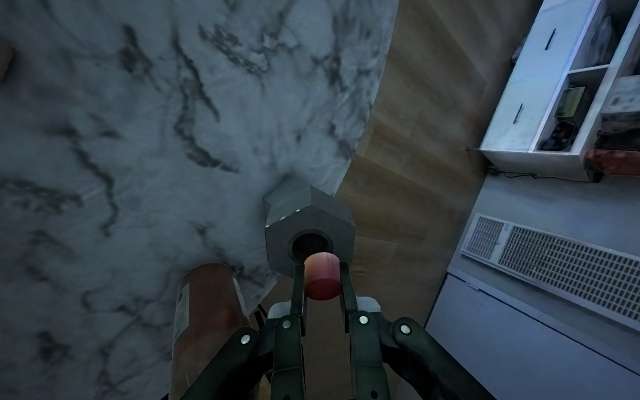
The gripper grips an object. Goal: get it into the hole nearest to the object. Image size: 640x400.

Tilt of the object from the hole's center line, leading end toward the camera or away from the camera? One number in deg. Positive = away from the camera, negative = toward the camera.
-10.4

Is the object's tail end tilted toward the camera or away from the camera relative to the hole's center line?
away
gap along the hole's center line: 18.7 mm

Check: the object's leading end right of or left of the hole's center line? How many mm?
right, 7.4 mm

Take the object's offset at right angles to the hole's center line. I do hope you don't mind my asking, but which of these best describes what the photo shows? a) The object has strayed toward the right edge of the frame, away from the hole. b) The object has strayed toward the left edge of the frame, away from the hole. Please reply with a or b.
a
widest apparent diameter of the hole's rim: 37 px
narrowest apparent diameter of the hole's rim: 30 px
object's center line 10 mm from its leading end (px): [322, 277]
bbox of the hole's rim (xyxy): [291, 233, 329, 263]
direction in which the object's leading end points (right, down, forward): [-0.06, -0.58, 0.81]

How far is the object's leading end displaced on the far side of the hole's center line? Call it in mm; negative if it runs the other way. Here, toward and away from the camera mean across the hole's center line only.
-0.6
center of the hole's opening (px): [310, 248]
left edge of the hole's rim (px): [291, 250]
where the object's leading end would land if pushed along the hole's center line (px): [320, 247]
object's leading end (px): [321, 264]
